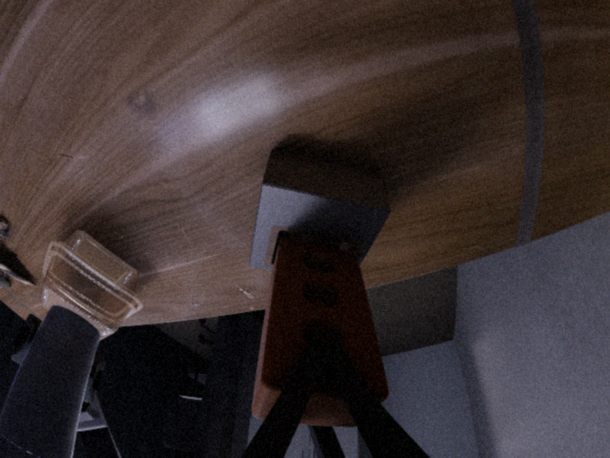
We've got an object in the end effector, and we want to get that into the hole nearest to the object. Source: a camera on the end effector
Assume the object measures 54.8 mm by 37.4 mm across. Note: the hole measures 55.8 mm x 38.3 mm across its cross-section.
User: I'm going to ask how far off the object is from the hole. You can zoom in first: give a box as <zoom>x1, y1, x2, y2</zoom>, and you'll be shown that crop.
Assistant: <zoom>180, 108, 530, 458</zoom>
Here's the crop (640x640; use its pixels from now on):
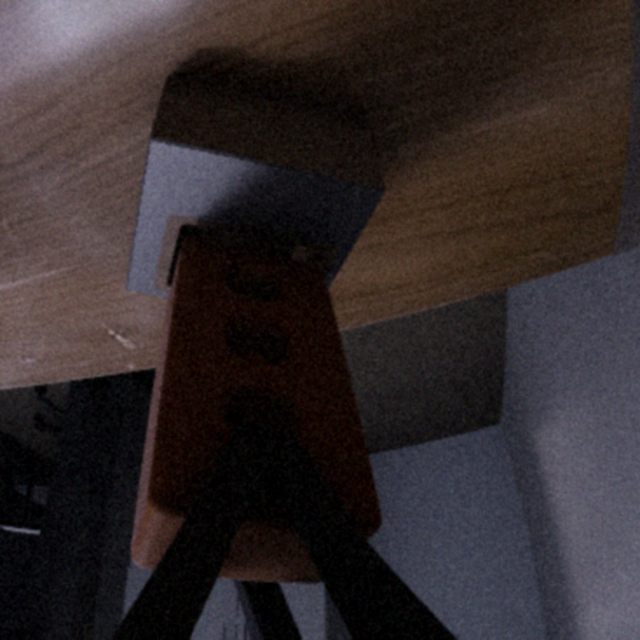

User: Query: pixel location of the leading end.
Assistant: (242, 286)

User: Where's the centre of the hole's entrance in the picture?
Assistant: (241, 269)

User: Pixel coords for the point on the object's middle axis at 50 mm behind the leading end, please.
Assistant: (245, 380)

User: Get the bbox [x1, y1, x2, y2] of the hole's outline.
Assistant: [165, 222, 324, 308]

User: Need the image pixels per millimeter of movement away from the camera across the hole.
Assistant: 1.7

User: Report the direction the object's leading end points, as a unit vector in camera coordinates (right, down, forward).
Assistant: [0.00, -0.49, 0.87]

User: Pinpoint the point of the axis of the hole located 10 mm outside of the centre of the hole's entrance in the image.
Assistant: (241, 289)

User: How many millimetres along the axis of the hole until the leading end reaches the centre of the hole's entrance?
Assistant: 7.4 mm

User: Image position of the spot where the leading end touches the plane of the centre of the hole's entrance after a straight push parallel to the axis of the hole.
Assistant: (243, 272)

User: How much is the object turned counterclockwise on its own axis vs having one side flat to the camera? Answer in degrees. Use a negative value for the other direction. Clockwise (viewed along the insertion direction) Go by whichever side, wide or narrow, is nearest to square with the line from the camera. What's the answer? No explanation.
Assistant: -17

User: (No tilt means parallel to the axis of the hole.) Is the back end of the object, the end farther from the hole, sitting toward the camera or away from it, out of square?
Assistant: Toward the camera

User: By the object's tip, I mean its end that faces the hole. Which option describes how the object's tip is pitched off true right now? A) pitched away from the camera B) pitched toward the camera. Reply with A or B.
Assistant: A

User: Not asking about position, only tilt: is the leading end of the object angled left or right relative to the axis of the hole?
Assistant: Left

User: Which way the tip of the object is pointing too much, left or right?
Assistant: It points too much to the left.

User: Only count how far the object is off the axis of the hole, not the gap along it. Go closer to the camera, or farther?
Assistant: Closer.

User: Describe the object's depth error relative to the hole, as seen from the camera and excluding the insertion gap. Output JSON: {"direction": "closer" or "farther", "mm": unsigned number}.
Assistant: {"direction": "farther", "mm": 1.7}
